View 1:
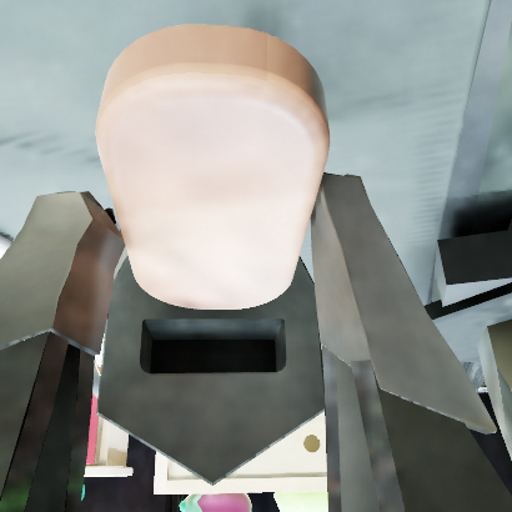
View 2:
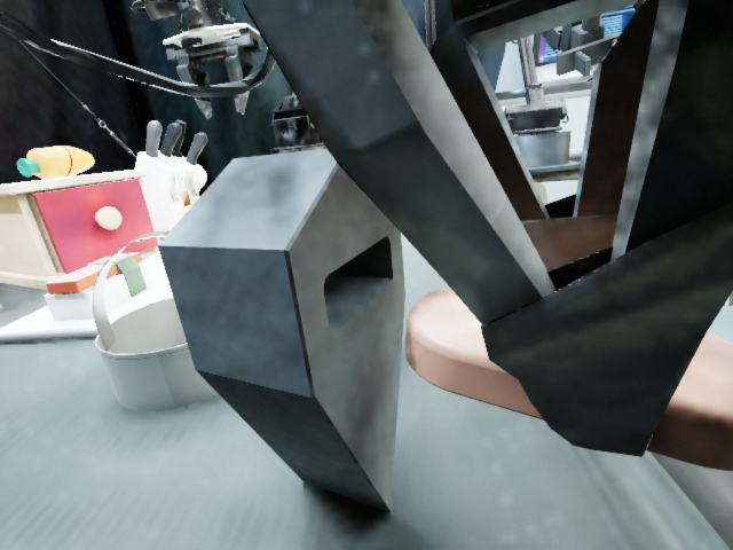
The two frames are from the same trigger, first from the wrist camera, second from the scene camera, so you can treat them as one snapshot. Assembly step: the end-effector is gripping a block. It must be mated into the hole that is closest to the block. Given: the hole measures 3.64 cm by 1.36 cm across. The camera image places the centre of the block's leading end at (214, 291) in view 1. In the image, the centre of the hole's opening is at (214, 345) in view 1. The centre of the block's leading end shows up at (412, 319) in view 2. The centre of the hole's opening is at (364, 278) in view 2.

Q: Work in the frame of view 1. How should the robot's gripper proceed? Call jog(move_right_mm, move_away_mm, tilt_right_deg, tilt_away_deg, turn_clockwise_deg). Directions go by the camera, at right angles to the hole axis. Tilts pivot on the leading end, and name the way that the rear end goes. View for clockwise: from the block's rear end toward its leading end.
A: jog(-0.1, -9.9, 0, -7, -2)

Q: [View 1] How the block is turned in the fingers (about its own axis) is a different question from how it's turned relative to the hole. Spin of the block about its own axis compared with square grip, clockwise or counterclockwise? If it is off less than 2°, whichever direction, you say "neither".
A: neither
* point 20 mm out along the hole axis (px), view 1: (214, 323)
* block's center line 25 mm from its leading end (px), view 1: (214, 234)
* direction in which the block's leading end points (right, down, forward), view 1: [-0.07, 0.54, 0.84]
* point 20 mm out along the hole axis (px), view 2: (442, 284)
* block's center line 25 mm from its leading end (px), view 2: (520, 344)
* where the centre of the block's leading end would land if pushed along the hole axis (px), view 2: (368, 314)
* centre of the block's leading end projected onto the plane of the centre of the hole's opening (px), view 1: (214, 307)
